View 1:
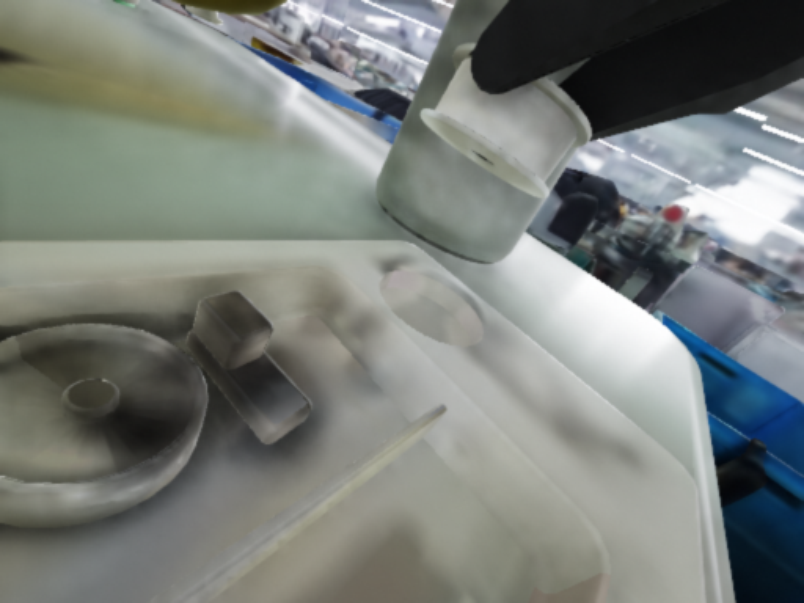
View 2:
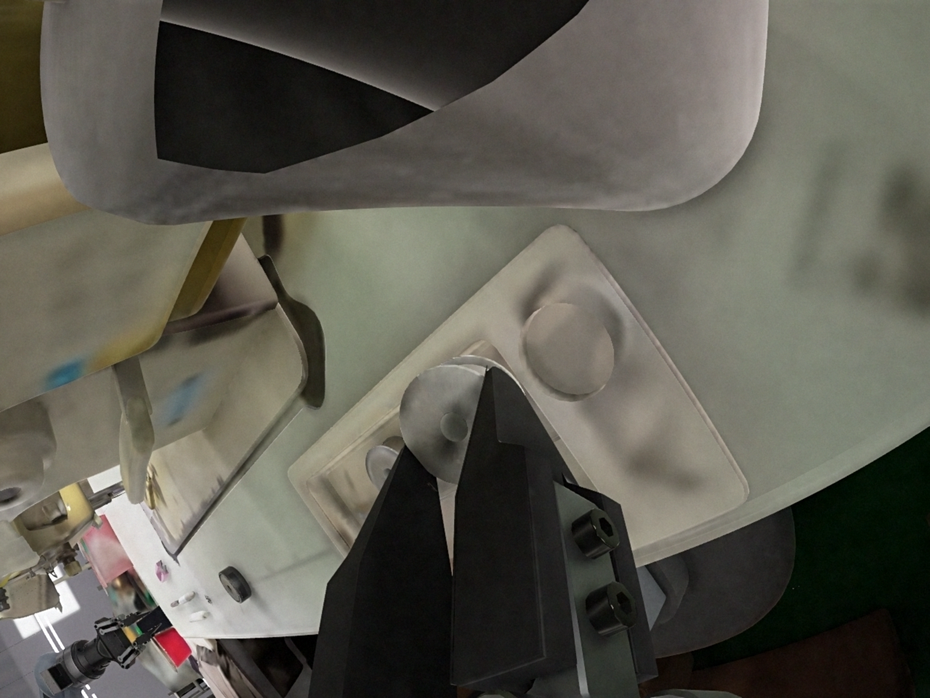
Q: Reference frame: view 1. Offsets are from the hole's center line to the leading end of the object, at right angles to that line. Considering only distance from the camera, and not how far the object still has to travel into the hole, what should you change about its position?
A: Move it farther from the camera
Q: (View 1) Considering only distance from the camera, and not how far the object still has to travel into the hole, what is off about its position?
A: It is too close to the camera
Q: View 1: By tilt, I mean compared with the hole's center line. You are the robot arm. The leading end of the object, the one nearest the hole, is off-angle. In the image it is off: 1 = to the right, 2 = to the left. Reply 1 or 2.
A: 2
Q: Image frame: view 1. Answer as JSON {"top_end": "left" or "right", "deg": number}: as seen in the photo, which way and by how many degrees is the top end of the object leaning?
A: {"top_end": "right", "deg": 4}
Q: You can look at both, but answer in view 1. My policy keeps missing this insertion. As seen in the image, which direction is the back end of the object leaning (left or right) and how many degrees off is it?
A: Right, 4 degrees
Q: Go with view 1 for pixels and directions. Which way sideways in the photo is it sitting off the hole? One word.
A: left
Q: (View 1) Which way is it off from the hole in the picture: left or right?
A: Left
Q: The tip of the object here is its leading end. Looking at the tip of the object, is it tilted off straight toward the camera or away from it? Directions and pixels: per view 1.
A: Toward
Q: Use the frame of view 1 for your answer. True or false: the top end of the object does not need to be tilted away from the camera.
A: True
